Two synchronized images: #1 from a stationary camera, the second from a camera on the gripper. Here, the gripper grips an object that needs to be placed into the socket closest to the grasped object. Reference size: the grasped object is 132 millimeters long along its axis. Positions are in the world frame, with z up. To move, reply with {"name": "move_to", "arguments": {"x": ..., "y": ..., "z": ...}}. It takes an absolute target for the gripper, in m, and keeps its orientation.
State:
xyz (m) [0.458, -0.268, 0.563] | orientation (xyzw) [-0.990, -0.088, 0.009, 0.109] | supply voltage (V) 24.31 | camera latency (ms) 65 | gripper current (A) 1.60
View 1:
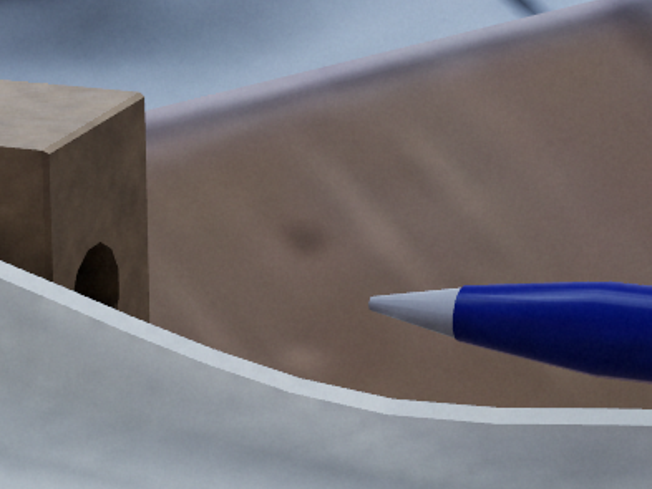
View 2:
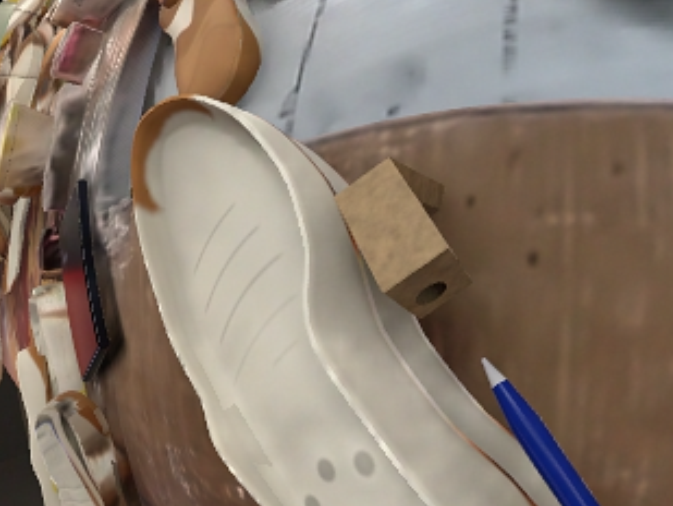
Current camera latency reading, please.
65 ms
